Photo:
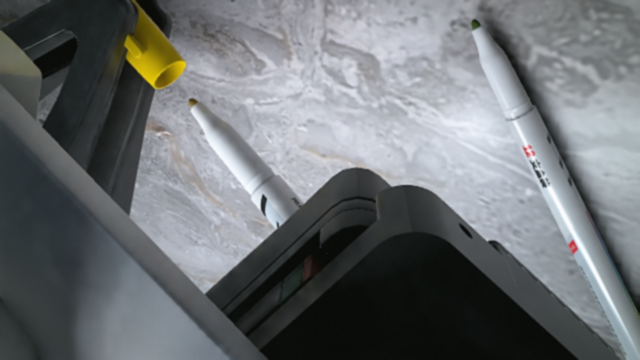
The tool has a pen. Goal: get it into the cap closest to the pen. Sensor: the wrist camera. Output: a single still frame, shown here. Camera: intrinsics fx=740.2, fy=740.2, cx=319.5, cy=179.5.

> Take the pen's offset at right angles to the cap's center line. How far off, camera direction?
6 mm too far from the camera.

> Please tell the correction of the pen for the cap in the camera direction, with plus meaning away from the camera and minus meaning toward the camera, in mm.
-6 mm

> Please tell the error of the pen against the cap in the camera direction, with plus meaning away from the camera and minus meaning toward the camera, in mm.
+6 mm
